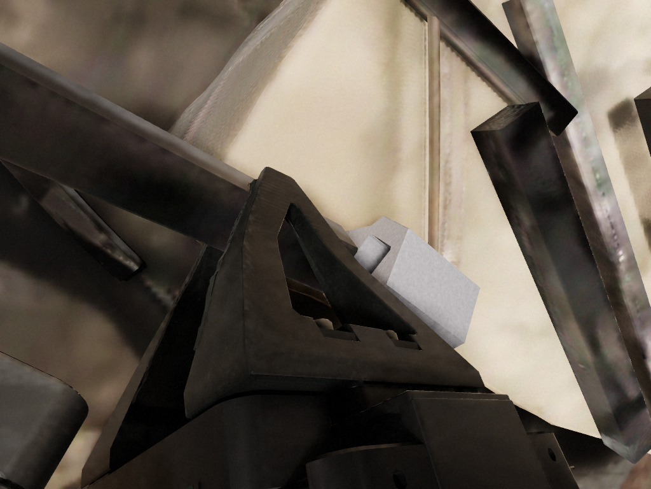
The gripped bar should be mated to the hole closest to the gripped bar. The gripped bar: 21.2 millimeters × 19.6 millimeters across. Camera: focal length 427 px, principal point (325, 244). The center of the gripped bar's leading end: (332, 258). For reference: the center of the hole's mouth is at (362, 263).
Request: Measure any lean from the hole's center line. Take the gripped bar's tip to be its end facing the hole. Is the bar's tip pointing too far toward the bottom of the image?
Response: No
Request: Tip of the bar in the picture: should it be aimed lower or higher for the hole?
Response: lower
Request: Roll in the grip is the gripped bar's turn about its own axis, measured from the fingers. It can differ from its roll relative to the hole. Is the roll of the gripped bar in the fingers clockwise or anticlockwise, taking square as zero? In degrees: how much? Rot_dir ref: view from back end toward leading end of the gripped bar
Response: Anticlockwise, 23°
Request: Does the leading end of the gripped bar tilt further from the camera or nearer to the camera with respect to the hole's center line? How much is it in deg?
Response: Further, 10°
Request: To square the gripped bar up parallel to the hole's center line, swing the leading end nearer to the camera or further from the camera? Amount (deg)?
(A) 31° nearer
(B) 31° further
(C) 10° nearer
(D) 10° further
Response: C
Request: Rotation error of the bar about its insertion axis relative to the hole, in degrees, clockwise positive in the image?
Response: +10
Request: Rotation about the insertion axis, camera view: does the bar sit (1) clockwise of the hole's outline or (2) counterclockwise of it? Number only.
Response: 1
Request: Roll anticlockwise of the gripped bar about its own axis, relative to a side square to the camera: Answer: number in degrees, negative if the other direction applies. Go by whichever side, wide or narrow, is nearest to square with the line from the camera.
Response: -19
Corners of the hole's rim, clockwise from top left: (370, 233), (392, 247), (353, 297), (336, 278)
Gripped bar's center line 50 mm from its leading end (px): (213, 201)
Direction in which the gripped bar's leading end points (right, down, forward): [0.77, 0.38, 0.52]
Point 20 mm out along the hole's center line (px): (323, 234)
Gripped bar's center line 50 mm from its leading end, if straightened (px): (222, 177)
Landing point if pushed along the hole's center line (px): (355, 274)
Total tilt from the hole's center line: 13°
